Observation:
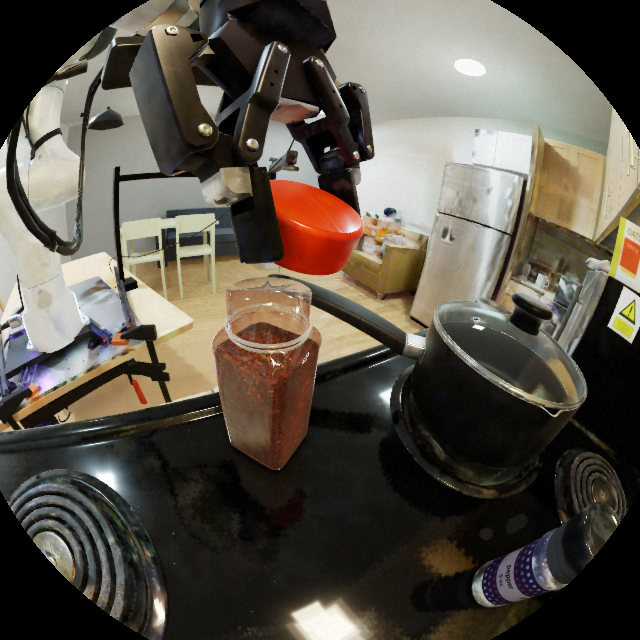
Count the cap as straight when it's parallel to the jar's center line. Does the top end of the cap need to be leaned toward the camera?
No
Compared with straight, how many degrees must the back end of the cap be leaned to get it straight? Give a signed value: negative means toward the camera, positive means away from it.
+20°
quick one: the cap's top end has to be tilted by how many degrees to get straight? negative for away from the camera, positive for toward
-20°
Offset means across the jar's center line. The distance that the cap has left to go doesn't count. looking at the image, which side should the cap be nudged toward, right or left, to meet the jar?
left
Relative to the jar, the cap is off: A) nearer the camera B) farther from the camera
A
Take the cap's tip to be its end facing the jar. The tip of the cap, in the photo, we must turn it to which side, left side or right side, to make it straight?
right
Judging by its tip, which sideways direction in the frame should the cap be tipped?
Right
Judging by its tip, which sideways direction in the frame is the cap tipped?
Left
